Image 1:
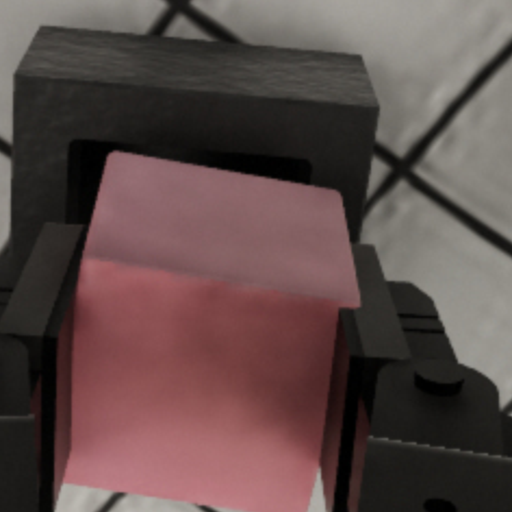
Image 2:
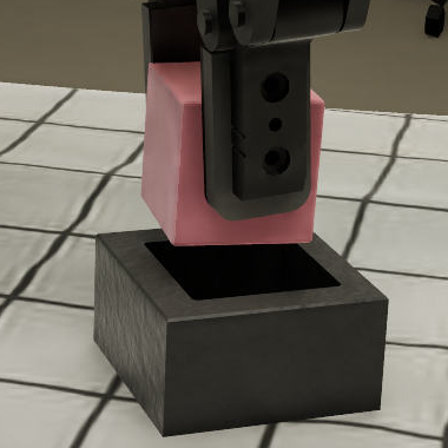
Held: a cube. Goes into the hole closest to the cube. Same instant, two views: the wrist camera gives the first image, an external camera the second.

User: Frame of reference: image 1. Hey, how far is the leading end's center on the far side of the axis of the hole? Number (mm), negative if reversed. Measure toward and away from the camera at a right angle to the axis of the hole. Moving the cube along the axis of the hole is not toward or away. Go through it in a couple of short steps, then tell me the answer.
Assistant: Image 1: leading end at [206, 268], hole at [182, 256]
Image 2: leading end at [224, 219], hole at [240, 263]
Let g be the gap along the axis, d the offset away from image 1's camera, and s the offset to the right in image 1
s ≈ 3.7 mm
In image 1 it looks 1.5 mm out along the axis: 0.44 g + 0.9 d - 0.02 s = 1.5
In image 2 it looks 9.7 mm out along the axis: 0.93 g + 0.14 d + 0.34 s = 9.7
Solving: g = 9.5 mm, d = -2.9 mm
=> -2.9

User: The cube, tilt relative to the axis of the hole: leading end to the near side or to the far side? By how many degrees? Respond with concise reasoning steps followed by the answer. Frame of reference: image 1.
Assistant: If it were straight, the cube would be seen about 27° from end-on
It's seen about 28° from end-on
Its rear end leans 28 - 27 = 1° to the far side, so its leading end points to the near side
=> Near side, 1 deg

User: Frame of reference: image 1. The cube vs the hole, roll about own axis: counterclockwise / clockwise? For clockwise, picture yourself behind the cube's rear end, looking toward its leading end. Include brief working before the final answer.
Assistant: Across its leading end, its midline runs from [92, 249] to [317, 287]
Matched to the hole, that would run from [91, 258] to [319, 278]
So it's rolled about 5° clockwise
=> Clockwise
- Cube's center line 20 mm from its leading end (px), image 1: [202, 342]
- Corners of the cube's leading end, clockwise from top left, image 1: [109, 147], [342, 188], [294, 379], [77, 343]
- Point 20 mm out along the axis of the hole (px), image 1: [176, 320]
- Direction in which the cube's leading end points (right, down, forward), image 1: [0.00, -0.42, 0.91]
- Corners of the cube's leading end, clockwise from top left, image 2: [139, 196], [272, 194], [313, 244], [171, 247]
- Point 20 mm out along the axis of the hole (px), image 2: [244, 179]
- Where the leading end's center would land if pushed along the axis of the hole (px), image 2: [222, 259]
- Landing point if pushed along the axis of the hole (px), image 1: [207, 240]

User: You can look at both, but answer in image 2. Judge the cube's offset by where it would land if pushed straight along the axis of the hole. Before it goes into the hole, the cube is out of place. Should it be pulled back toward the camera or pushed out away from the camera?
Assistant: Pulled back
